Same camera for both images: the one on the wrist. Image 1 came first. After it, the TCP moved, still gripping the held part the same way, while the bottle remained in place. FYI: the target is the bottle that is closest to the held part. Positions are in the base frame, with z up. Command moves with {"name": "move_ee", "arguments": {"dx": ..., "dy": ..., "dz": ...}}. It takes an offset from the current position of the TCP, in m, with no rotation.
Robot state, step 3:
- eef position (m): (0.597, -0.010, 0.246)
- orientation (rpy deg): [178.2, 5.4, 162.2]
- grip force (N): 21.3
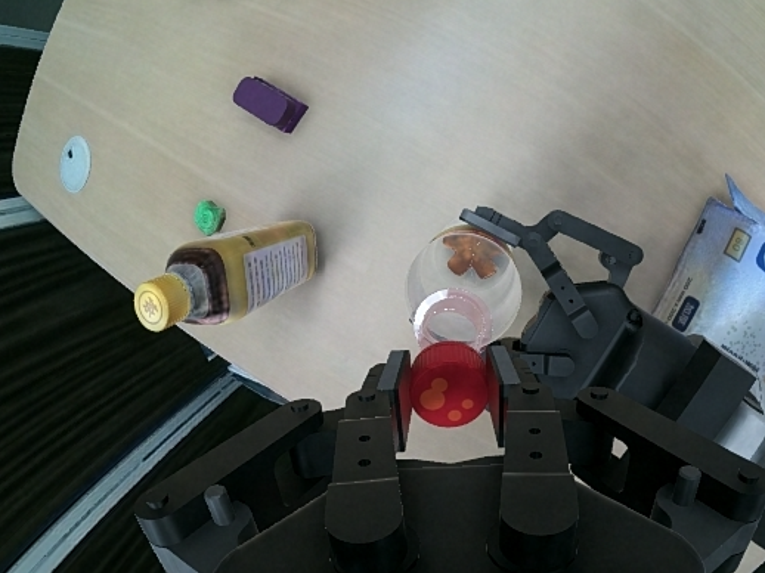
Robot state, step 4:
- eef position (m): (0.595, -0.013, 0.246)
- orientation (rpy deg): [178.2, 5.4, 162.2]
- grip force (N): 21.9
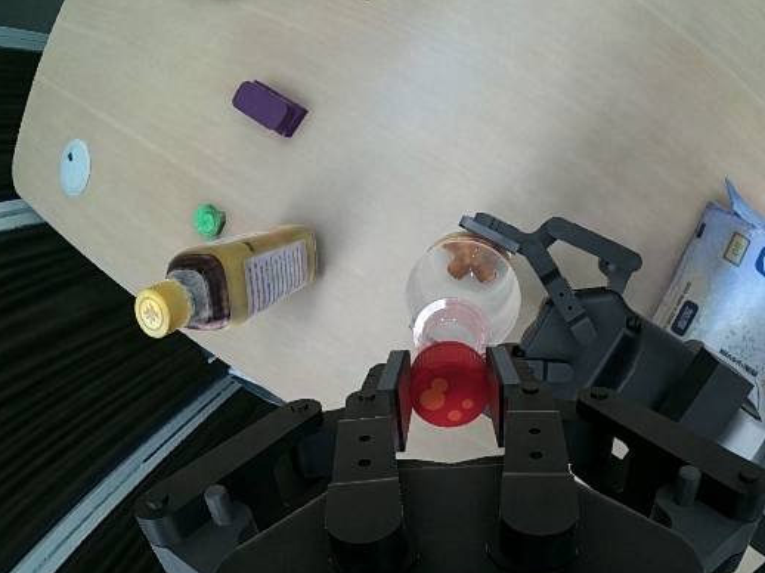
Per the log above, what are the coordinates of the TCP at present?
(0.595, -0.013, 0.246)

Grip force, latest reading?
21.9 N

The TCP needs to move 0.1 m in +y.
{"name": "move_ee", "arguments": {"dx": 0.000, "dy": 0.100, "dz": 0.000}}
